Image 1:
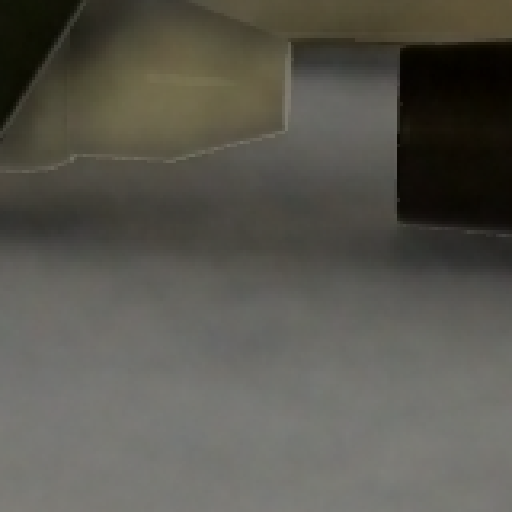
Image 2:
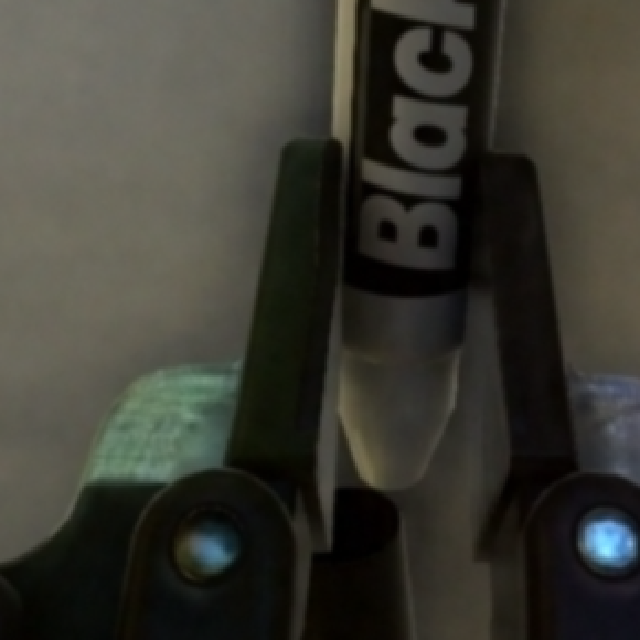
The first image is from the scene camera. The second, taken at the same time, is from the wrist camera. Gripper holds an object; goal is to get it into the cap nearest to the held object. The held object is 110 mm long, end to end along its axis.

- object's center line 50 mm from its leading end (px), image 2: (416,79)
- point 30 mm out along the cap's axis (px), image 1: (52,127)
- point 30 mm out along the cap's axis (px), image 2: (333,311)
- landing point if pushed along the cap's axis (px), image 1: (398,89)
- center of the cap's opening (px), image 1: (398,135)

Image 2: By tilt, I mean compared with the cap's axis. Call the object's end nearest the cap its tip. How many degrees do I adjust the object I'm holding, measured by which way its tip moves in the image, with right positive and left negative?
5°

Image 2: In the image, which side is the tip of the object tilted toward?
Left
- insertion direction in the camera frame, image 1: [1.00, 0.02, 0.03]

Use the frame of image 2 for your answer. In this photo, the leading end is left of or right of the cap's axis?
right

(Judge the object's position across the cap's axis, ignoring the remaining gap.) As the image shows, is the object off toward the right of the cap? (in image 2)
Yes
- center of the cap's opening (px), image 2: (342,523)
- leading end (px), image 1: (287,86)

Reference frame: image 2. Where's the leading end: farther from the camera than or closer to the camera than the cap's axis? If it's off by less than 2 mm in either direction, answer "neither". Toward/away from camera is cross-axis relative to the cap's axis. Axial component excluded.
closer

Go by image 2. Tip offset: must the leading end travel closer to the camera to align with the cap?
no
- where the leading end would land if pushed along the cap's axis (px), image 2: (392,536)

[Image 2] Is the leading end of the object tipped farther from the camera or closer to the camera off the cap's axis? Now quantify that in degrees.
farther, 2°

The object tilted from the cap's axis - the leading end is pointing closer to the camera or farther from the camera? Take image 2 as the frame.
farther
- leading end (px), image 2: (391,469)
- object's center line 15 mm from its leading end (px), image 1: (118,76)
